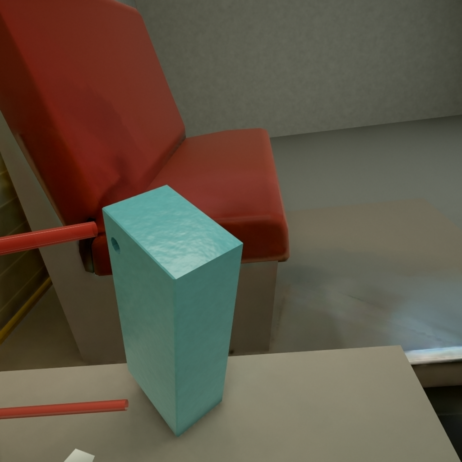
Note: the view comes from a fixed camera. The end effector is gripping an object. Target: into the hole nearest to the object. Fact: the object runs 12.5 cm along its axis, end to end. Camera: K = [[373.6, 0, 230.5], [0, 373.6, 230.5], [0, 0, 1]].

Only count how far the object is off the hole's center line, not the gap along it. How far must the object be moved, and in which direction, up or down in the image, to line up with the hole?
8 mm down
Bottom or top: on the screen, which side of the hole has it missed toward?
top
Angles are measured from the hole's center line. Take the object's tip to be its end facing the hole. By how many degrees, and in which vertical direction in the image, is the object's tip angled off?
11° down
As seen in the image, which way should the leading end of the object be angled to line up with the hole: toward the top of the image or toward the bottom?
top
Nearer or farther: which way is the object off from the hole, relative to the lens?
Nearer
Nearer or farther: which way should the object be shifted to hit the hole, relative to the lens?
Farther
